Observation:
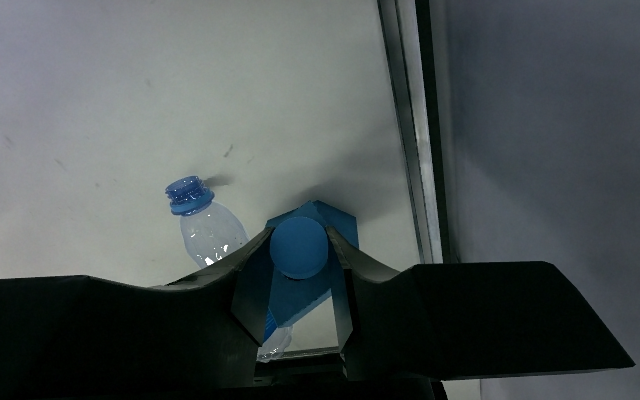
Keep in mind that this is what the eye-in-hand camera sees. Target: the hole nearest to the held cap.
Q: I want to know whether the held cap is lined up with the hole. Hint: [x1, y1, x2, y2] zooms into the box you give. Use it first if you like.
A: [220, 160, 370, 310]
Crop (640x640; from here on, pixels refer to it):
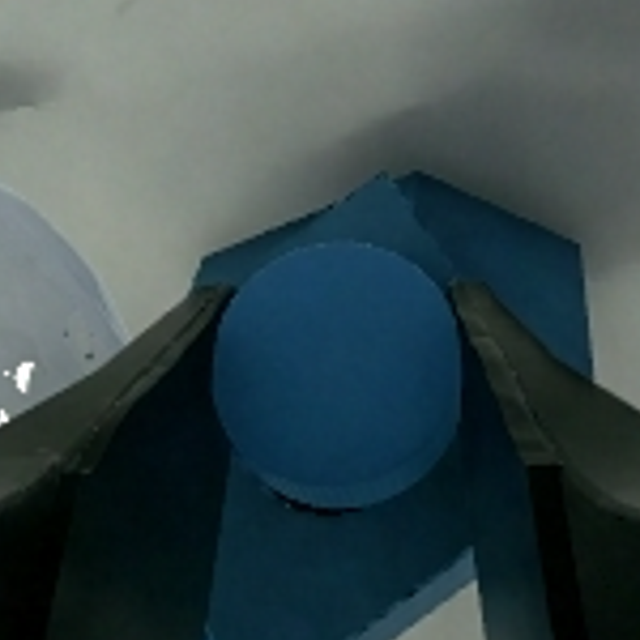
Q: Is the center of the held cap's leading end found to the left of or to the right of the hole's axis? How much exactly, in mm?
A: Right, 8.3 mm
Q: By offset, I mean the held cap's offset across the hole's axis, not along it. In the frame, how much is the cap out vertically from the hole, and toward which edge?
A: 4.2 mm, toward the bottom edge
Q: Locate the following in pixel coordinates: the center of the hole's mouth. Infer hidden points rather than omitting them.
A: (335, 393)
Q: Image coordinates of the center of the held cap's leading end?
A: (344, 384)
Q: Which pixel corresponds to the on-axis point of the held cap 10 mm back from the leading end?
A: (336, 360)
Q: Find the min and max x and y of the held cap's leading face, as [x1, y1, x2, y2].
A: [224, 273, 464, 508]
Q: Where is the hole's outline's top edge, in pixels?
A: (339, 284)
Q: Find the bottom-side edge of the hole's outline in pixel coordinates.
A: (330, 515)
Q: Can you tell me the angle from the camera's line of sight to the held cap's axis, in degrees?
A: 18°
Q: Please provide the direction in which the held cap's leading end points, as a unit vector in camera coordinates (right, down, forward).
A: [0.03, 0.49, 0.87]
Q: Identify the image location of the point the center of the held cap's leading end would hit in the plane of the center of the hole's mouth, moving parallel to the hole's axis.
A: (385, 418)
